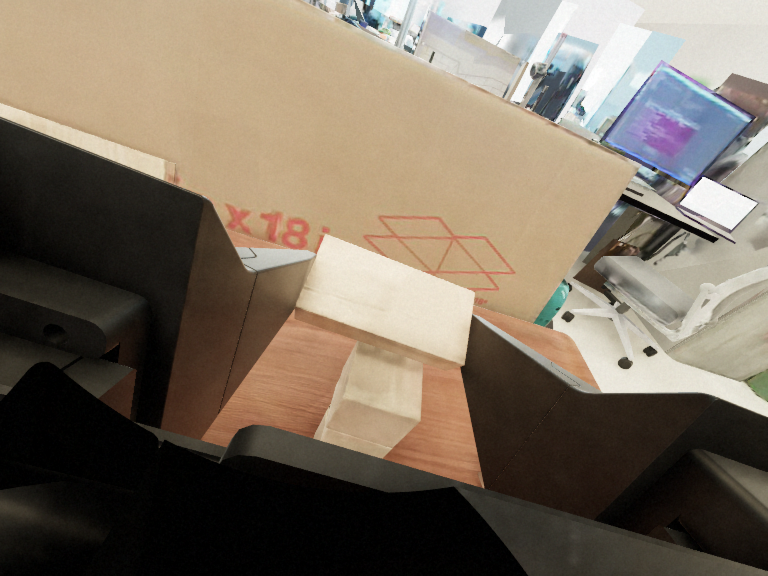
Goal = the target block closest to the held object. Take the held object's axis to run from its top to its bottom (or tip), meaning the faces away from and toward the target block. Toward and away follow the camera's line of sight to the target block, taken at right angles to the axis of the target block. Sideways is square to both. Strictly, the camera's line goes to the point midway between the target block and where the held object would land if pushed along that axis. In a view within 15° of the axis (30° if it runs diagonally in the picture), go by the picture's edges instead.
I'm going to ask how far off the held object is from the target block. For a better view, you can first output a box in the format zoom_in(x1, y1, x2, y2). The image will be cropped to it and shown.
zoom_in(230, 210, 520, 500)
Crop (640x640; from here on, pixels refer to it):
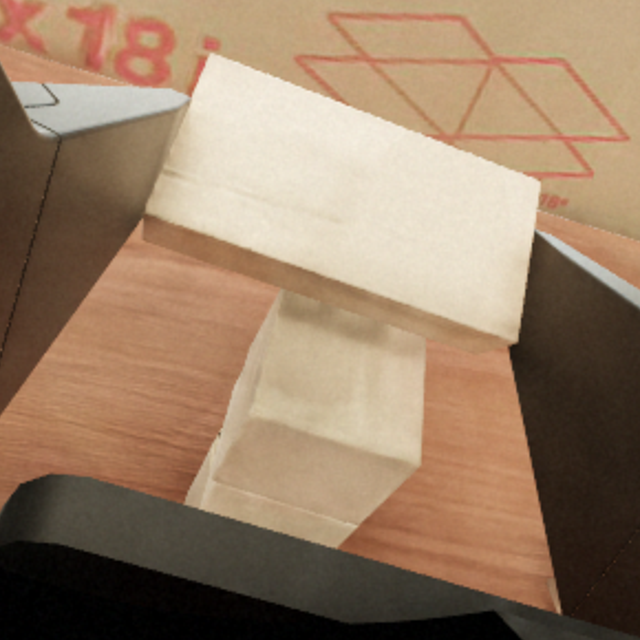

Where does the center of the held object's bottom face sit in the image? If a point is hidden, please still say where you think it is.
[337, 222]

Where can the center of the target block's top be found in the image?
[348, 362]

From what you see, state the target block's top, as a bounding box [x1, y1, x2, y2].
[249, 272, 428, 468]

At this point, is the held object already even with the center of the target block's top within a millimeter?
No

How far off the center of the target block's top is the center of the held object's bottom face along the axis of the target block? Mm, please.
16.8 mm

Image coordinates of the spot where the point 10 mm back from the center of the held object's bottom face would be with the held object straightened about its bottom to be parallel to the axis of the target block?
[358, 184]

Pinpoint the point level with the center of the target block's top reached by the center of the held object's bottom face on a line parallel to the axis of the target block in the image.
[307, 279]

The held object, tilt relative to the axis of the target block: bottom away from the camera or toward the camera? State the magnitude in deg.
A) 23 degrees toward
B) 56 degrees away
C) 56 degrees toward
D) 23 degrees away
D

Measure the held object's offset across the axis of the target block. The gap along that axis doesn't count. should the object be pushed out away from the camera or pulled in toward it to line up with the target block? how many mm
pulled in toward the camera, 11.3 mm

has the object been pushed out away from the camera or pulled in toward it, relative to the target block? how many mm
pushed out away from the camera, 11.3 mm

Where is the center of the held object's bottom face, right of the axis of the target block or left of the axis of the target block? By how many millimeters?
14.6 mm left
